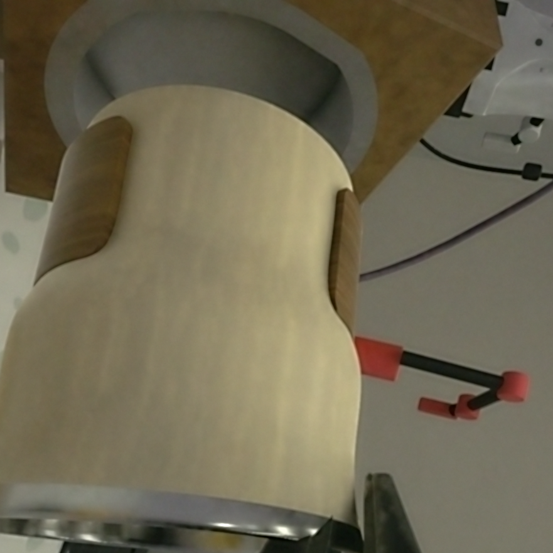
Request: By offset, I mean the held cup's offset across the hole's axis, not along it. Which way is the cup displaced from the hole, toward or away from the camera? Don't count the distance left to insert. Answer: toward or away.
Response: toward

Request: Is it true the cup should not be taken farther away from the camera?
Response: No

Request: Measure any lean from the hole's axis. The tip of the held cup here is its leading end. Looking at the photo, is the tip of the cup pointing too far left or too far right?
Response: It's pointing too far right.

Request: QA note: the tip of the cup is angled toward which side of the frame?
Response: Right

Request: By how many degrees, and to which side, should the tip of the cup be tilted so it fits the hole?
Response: 8° to the left
